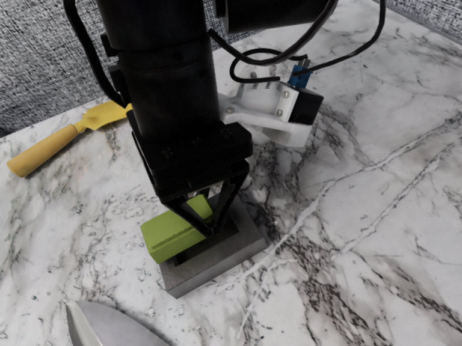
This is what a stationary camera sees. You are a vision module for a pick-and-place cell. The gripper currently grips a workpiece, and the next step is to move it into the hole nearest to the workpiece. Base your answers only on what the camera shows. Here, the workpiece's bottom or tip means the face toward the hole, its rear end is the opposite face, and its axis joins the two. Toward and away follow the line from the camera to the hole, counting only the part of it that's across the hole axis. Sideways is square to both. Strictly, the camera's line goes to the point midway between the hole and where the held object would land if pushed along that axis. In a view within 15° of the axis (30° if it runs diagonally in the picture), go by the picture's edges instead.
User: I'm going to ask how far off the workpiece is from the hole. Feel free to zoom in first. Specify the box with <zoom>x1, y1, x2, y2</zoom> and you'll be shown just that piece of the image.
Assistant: <zoom>100, 130, 300, 330</zoom>
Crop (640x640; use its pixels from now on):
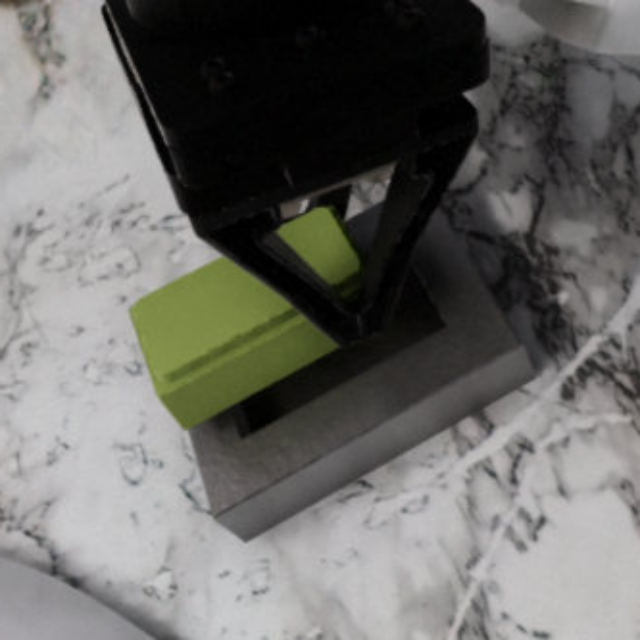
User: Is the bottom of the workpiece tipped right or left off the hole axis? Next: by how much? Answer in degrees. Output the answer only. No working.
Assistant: left, 6°
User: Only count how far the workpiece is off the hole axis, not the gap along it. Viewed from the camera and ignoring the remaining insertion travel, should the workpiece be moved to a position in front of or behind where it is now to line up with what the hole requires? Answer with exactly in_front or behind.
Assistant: in_front
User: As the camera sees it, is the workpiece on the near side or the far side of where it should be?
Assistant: the far side
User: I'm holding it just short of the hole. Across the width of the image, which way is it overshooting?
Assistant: To the left.
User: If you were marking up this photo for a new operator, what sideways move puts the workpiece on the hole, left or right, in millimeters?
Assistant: Right, 11.0 mm
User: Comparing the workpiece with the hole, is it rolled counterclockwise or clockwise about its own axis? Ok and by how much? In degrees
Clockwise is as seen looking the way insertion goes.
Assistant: counterclockwise, 3°
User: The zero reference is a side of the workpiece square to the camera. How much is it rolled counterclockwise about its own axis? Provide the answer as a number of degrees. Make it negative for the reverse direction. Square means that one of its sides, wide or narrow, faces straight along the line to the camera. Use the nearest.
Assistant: -4
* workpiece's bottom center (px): (271, 331)
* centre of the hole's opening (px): (325, 335)
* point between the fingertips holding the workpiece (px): (336, 290)
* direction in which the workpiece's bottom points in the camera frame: [0.19, 0.68, 0.71]
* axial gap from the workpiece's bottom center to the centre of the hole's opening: 5.9 mm
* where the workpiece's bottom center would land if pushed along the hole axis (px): (279, 340)
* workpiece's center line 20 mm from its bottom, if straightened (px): (244, 297)
